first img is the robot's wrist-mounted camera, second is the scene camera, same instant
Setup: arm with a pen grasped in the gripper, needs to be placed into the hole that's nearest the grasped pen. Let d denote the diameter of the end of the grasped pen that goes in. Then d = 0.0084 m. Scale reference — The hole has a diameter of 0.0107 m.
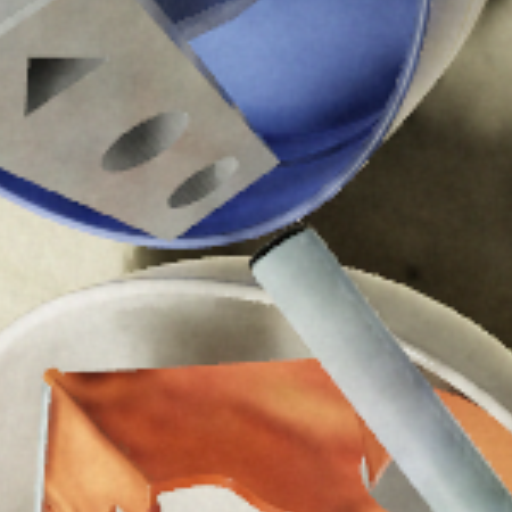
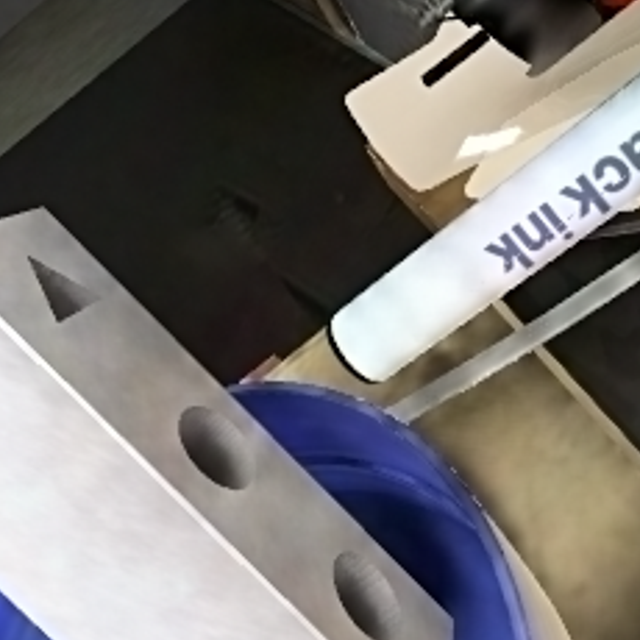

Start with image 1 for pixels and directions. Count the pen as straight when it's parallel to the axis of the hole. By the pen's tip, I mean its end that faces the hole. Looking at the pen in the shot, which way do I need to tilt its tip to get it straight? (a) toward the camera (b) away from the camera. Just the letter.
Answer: b
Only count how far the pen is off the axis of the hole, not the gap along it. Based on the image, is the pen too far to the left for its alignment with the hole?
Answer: No
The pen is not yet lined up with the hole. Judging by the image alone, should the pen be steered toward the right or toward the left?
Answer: Toward the left
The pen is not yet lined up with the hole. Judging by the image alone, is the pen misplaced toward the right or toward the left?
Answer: Toward the right
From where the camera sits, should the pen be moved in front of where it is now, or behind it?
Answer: in front
